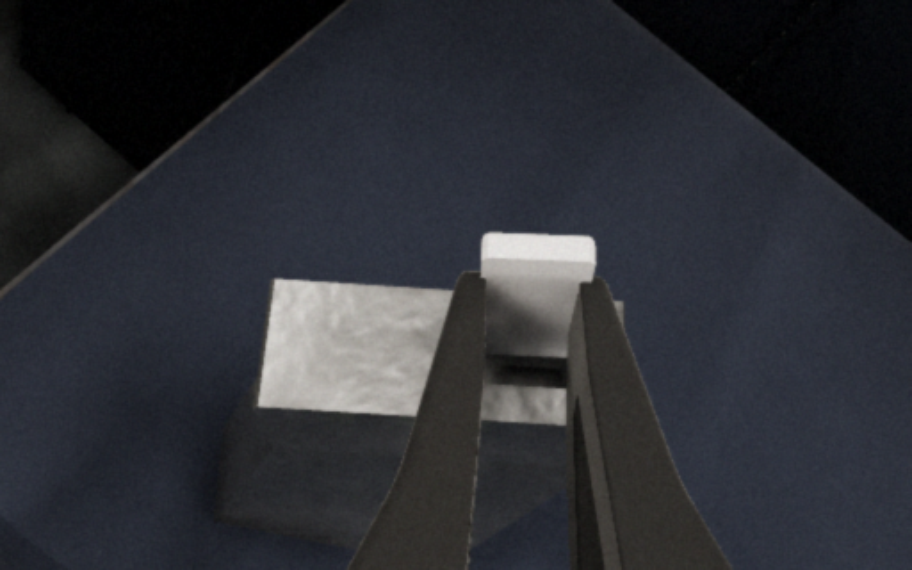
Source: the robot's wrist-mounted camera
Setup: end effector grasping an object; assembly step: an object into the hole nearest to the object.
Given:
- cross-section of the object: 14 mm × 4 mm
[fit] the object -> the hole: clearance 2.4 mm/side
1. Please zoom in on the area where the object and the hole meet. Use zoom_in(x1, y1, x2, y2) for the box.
zoom_in(430, 180, 710, 460)
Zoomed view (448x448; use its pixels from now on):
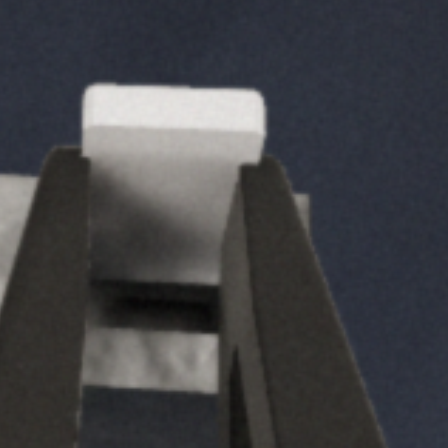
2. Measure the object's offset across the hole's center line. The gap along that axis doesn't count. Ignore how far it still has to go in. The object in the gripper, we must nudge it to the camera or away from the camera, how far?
To the camera, 1.7 mm.
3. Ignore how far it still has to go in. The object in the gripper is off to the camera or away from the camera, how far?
Away from the camera, 1.7 mm.
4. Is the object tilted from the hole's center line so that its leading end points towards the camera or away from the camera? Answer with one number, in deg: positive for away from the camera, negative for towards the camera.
-4
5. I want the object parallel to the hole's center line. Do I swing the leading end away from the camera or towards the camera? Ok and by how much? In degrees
4 degrees away
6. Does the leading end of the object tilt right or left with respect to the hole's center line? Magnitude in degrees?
5 degrees right
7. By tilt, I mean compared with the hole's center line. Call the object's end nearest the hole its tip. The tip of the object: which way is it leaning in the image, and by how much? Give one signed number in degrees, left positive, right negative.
-5°
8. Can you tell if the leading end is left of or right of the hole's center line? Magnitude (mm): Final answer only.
0.5 mm right
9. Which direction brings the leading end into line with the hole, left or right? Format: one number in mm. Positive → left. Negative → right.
0.5
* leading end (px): (153, 262)
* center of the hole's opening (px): (140, 284)
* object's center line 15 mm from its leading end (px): (163, 185)
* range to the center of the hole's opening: 14.5 cm
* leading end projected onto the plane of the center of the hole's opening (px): (150, 269)
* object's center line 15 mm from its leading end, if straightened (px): (174, 200)
